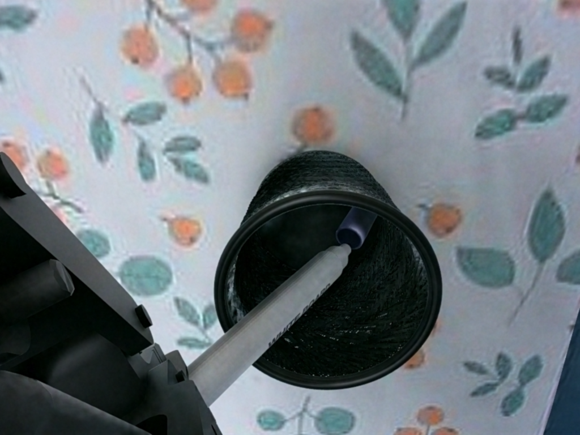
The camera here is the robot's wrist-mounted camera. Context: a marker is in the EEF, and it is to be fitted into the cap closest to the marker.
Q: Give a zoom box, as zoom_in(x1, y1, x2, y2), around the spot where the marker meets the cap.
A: zoom_in(300, 200, 400, 300)
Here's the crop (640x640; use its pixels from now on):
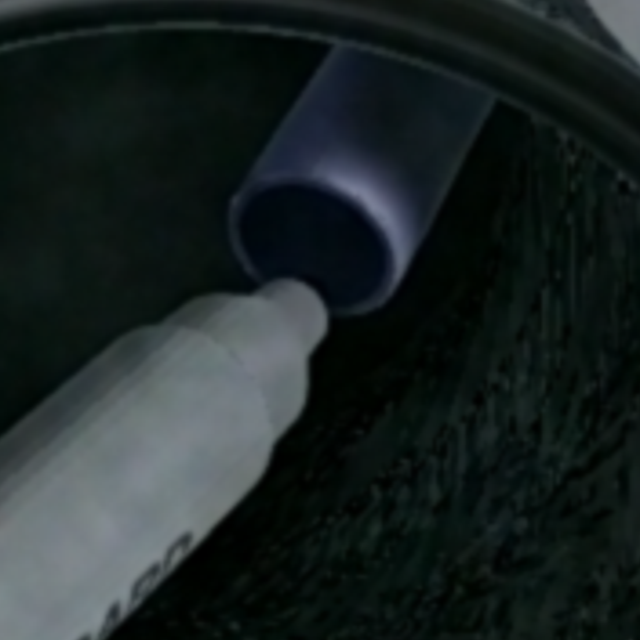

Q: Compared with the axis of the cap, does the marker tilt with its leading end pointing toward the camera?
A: no
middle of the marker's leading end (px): [321, 286]
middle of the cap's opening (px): [311, 246]
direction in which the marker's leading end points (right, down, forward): [0.53, -0.33, 0.78]
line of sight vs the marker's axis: 34°
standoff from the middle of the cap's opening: 0.3 cm
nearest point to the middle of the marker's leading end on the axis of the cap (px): [299, 268]
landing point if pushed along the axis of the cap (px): [333, 264]
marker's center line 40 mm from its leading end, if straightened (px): [130, 615]
